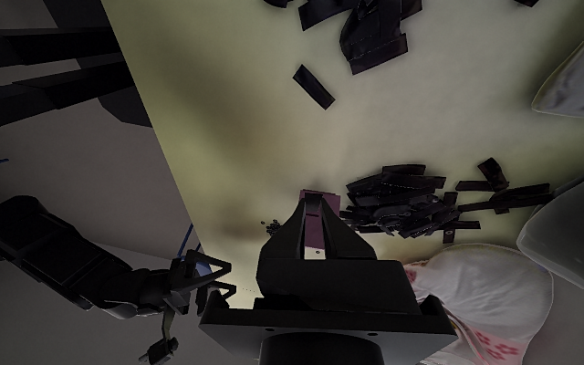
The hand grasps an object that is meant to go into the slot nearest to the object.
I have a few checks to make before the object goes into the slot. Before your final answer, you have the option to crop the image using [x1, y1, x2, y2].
[250, 160, 350, 260]
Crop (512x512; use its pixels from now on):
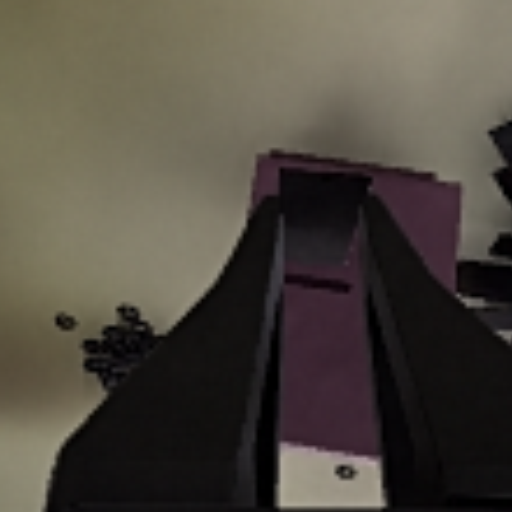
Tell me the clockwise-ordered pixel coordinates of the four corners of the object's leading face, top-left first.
(274, 255), (344, 261), (343, 267), (274, 261)
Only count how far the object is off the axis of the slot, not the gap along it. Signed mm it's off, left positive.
1.9 mm
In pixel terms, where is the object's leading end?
(309, 261)
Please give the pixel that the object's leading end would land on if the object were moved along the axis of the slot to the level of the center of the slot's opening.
(306, 273)
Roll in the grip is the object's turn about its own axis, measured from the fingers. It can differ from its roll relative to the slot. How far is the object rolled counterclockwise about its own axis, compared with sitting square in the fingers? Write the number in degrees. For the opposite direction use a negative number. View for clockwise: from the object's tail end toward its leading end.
-5
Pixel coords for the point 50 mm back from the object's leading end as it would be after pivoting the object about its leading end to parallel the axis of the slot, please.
(321, 195)
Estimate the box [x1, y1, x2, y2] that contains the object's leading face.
[274, 255, 344, 267]
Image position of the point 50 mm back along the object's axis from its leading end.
(322, 189)
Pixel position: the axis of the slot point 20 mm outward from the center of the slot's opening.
(320, 263)
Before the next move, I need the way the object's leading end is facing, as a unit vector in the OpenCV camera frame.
[0.05, 0.38, 0.92]
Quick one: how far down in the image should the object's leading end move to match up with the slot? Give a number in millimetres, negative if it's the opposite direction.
2.2
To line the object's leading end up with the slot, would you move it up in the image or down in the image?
Down
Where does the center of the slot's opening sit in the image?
(315, 282)
